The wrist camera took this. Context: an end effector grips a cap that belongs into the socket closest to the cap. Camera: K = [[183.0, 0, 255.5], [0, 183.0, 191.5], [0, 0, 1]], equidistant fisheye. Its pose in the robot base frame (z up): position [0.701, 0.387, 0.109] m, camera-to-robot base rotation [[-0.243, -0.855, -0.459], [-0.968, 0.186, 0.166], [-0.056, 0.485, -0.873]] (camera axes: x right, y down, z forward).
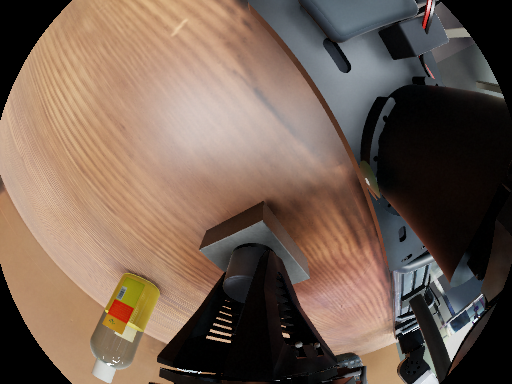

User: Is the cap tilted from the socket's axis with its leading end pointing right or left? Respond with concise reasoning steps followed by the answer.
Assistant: Leading end at (252, 262)
20 mm back along its center line: (248, 284)
If it were straight, that would be at (250, 286)
The difference has a component of 2.1 px left
At about 1.57 px/mm, that's 2.1 / 1.57 = 1.3 mm
Its tail end leans asin(1.3 / 20) = 4° that way, so its leading end points right
=> right
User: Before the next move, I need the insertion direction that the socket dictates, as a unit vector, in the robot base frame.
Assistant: [0.00, 0.00, -1.00]
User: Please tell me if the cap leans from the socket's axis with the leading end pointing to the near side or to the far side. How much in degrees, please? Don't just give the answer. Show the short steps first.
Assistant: Leading end at (252, 262)
20 mm back along its center line: (248, 284)
If it were straight, that would be at (250, 286)
The difference has a component of 1.0 px to the near side
At about 0.78 px/mm, that's 1.0 / 0.78 = 1.3 mm
Its tail end leans asin(1.3 / 20) = 4° that way, so its leading end points to the far side
=> far side, 4°
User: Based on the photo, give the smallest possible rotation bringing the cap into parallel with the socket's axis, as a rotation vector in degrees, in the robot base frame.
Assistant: [3, -5, 0]
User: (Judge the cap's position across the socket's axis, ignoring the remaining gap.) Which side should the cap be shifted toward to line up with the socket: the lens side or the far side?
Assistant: the lens side
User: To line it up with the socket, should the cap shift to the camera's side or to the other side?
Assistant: the camera's side
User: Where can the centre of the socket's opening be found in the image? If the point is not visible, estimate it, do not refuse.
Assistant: (253, 258)
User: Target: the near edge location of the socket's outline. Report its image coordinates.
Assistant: (255, 243)
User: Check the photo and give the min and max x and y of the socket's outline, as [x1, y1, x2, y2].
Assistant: [231, 242, 276, 272]
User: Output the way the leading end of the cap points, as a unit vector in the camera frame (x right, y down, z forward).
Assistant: [0.12, -0.42, 0.90]
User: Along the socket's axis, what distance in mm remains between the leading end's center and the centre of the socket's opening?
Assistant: 2.3 mm
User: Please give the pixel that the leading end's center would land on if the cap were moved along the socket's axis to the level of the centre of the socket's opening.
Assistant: (252, 260)
